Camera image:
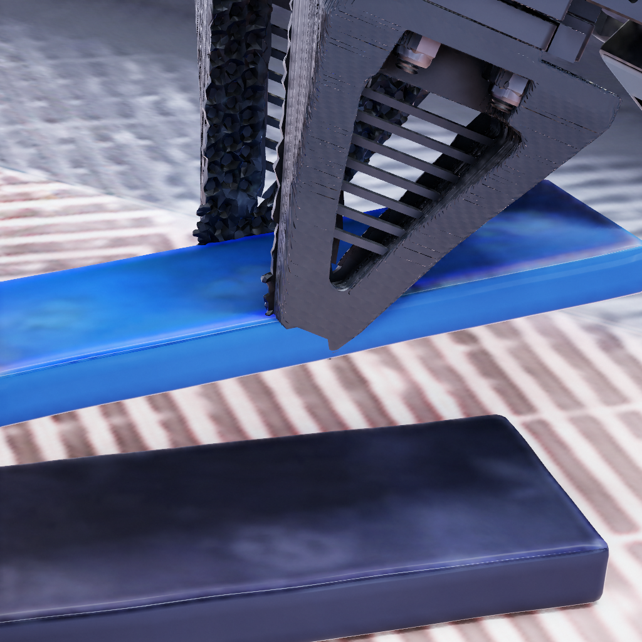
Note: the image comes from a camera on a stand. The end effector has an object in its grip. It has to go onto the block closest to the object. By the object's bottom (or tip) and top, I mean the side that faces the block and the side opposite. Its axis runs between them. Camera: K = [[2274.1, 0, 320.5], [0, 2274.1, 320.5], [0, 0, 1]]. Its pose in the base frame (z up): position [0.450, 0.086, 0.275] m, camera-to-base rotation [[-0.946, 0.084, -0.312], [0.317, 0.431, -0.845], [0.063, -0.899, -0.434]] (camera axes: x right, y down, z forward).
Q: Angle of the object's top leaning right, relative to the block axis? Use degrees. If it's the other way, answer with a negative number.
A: -9
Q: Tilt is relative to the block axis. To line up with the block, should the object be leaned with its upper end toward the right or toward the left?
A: Its upper end should be leaned toward the right.
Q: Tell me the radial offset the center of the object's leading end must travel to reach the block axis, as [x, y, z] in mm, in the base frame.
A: [4.4, 0.5, 0.0]
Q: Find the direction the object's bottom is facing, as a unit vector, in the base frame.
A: [-0.11, 0.12, -0.99]
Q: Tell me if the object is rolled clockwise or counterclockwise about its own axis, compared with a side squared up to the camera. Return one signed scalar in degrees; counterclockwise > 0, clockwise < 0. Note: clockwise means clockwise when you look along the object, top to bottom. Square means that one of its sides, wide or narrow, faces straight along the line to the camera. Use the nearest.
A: +16
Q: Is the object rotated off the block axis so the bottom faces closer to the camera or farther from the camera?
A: Closer
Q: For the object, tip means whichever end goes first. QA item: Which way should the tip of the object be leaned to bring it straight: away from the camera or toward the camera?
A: The tip should be leaned 4° away from the camera.
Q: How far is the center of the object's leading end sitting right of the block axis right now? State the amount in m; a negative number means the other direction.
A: +0.0040
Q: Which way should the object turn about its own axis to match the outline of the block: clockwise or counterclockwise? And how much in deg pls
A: Clockwise, 1 degree
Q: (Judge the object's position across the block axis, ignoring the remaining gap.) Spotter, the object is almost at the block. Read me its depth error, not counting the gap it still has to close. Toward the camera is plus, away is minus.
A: -1.9 mm
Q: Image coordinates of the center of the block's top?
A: [263, 507]
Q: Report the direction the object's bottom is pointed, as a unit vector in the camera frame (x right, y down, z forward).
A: [0.09, 0.93, 0.36]
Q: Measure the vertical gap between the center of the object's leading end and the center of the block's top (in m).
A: 0.0463 m
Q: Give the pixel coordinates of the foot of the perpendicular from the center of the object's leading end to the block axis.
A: [274, 321]
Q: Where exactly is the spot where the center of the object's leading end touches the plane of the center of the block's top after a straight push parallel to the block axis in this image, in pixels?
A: [281, 504]
